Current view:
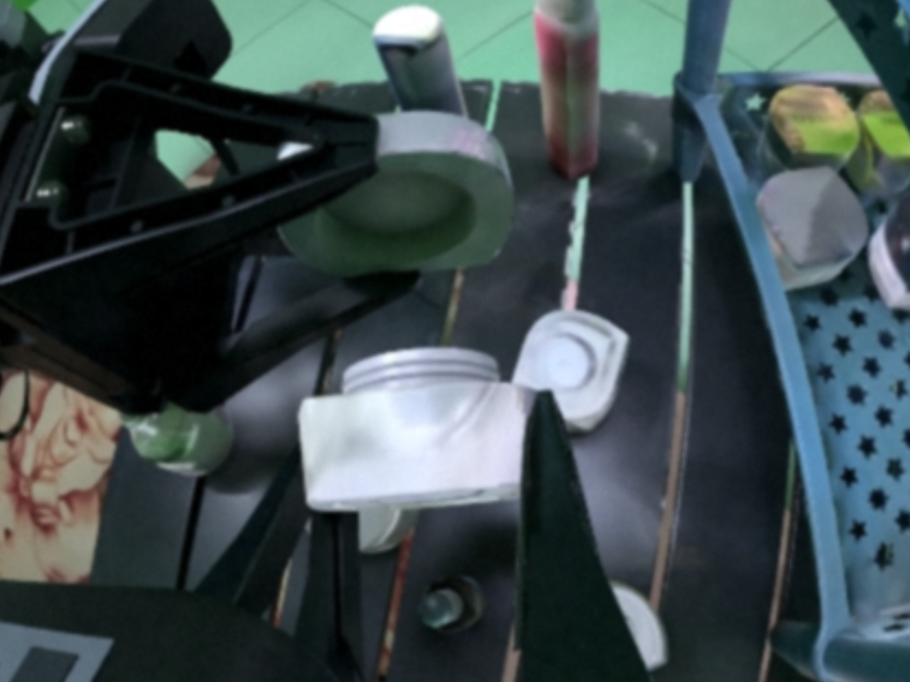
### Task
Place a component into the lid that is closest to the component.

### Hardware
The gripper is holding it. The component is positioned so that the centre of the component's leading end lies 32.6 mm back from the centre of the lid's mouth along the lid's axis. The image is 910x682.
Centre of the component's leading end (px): (420, 372)
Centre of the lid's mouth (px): (396, 223)
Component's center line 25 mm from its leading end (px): (428, 480)
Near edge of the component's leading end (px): (419, 348)
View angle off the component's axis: 74.0°
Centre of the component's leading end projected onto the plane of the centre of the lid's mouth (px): (410, 254)
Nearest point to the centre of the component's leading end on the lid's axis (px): (406, 349)
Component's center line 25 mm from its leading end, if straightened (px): (429, 478)
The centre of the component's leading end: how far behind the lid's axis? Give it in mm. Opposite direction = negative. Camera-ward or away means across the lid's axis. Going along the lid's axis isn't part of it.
14.1
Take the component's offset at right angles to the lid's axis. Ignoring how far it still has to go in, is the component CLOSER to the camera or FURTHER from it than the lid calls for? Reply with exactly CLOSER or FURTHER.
FURTHER
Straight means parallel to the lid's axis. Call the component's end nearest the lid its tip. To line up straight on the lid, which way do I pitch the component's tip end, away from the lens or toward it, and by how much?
Away from the lens, 5.5°
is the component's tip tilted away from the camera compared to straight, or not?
no
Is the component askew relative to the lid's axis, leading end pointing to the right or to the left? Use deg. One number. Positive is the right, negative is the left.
0.4
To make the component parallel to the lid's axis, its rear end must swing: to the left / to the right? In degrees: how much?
Right, 0.4°
